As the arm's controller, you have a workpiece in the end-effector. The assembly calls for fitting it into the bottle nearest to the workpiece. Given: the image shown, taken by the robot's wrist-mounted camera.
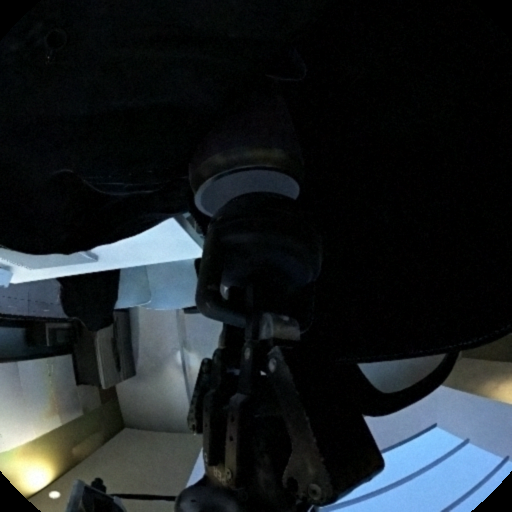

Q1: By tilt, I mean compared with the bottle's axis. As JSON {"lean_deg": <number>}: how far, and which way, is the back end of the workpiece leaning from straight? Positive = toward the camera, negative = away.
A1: {"lean_deg": 21.1}

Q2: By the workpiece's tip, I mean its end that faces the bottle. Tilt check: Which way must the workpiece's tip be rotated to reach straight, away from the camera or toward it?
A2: The tip must be rotated 21.1° toward the camera.

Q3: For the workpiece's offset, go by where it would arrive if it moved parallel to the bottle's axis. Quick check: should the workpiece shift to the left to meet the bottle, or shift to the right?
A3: It should shift to the left.

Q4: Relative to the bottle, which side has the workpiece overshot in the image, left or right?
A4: Right

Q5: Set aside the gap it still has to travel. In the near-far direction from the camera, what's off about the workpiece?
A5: It's too far from the camera.

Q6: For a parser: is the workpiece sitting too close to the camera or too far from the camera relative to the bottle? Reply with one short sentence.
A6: It is too far from the camera.

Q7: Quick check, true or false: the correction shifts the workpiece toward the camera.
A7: True

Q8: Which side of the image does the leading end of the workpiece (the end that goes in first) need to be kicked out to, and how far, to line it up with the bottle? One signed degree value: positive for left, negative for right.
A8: 11.4°

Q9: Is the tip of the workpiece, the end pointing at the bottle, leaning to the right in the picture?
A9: Yes
